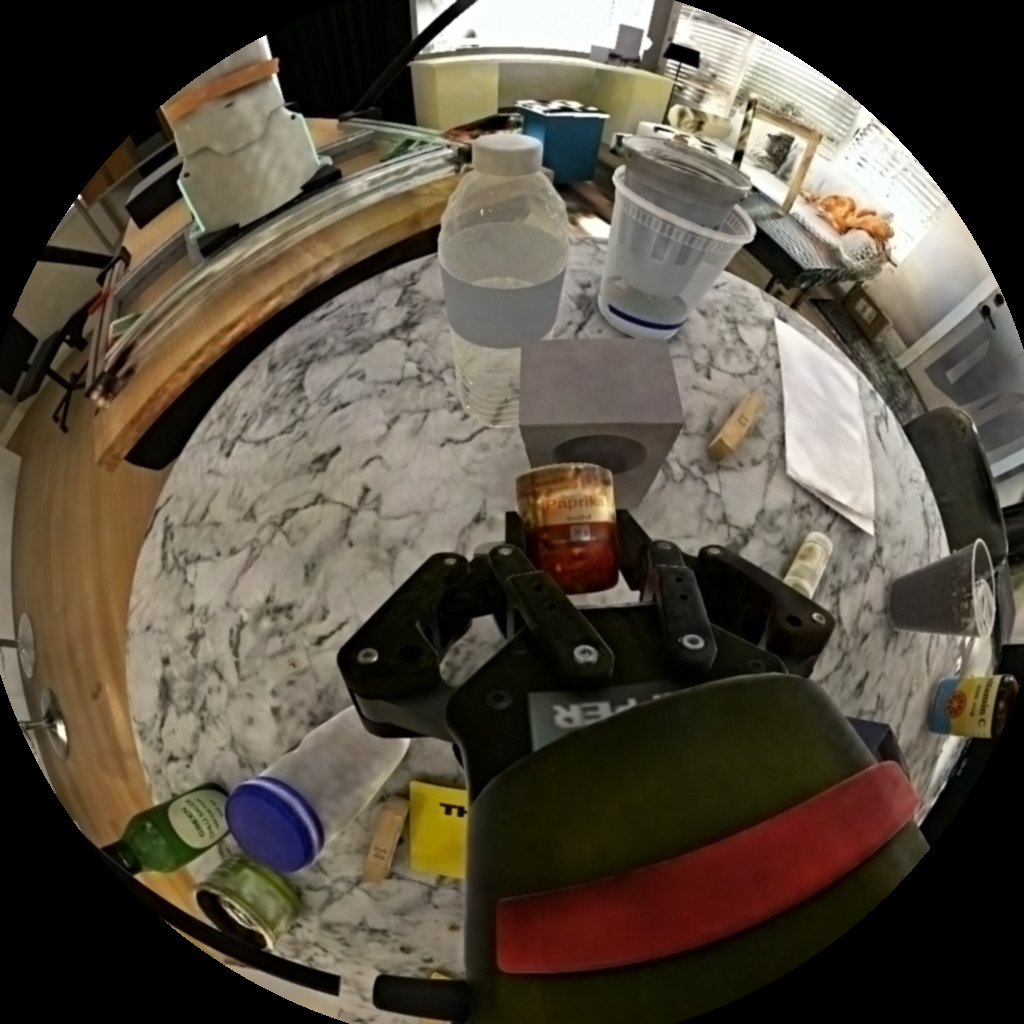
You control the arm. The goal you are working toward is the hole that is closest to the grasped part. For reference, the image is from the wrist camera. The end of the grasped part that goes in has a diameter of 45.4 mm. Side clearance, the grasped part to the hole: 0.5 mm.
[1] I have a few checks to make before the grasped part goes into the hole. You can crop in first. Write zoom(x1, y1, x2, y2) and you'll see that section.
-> zoom(410, 320, 710, 620)
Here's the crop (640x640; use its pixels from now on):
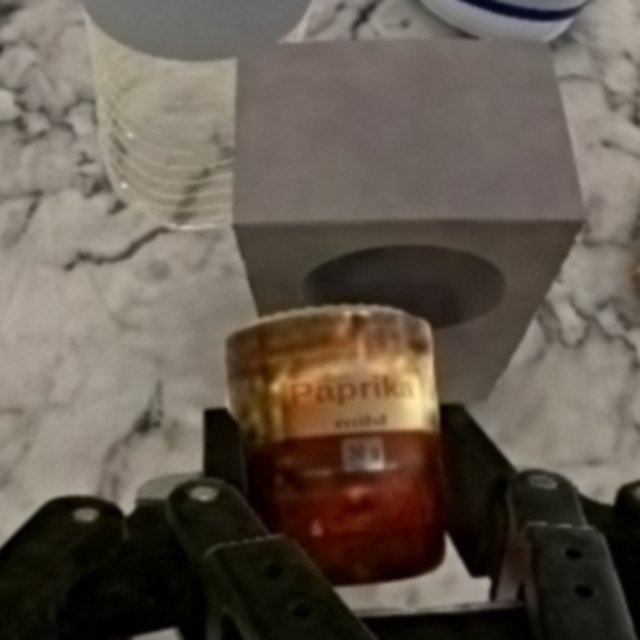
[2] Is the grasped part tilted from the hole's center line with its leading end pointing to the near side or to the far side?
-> Near side
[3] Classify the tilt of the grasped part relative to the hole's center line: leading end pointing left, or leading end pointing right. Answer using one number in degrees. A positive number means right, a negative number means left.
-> -4
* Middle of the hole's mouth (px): [403, 293]
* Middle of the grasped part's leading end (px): [325, 324]
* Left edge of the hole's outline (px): [298, 296]
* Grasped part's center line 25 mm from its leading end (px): [335, 438]
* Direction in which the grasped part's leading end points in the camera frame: [-0.07, -0.99, 0.13]
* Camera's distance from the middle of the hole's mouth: 17.6 cm
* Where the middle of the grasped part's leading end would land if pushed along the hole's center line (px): [324, 294]
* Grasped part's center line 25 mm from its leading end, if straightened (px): [326, 436]
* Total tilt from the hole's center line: 10°
